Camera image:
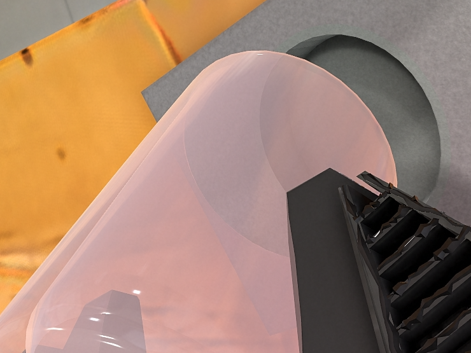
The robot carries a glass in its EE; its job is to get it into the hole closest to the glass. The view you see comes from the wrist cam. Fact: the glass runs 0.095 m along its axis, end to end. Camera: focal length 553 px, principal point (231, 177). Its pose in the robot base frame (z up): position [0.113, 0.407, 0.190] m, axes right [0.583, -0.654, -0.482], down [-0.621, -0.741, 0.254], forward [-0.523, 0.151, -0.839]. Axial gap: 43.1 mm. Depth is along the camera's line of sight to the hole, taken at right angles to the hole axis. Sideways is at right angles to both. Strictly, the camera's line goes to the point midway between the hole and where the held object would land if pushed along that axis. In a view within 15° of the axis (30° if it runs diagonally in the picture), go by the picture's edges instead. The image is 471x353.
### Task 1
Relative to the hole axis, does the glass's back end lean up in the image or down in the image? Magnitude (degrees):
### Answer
Down, 17 deg
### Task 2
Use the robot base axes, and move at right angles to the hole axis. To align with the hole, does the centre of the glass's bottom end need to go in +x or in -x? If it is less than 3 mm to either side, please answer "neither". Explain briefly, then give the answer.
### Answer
Move down in the image ≈ 2.3 mm, along [-0.21, -0.98, 0.00]
Move away from the camera ≈ -2.0 mm, along [-0.98, 0.21, 0.00]
x: 2.3 × -0.21 + -2.0 × -0.98 = 1.5 mm
Answer: neither
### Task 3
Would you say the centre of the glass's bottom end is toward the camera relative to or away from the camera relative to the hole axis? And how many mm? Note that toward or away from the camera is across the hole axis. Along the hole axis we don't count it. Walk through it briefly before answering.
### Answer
Leading end at (283, 165), hole at (343, 137)
Gap along the axis ≈ 43.1 mm
Pushed straight in, it lands at (334, 134)
Its miss has a component of 5.7 px away from the camera
Scale that way ≈ 2.84 px/mm
Offset = 5.7 / 2.84 = 2.0 mm
Answer: Away, 2.0 mm
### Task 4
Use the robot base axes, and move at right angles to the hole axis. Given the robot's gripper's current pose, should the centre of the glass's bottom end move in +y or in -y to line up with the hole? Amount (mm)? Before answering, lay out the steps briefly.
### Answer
Move down in the image ≈ 2.3 mm, along [-0.21, -0.98, 0.00]
Move away from the camera ≈ -2.0 mm, along [-0.98, 0.21, 0.00]
y: 2.3 × -0.98 + -2.0 × 0.21 = -2.7 mm
Answer: -y, 2.7 mm
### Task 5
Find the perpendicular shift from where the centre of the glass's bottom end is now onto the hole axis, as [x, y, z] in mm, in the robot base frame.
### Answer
[1.5, -2.7, 0.0]
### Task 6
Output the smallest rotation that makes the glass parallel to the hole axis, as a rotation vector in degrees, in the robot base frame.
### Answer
[-17, 2, 0]
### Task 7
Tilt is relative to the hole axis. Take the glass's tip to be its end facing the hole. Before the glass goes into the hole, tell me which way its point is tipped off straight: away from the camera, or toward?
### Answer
Away
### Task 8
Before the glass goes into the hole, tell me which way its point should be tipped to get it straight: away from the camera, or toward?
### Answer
Toward
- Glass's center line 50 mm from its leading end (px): (228, 281)
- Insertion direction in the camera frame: [0.48, -0.25, 0.84]
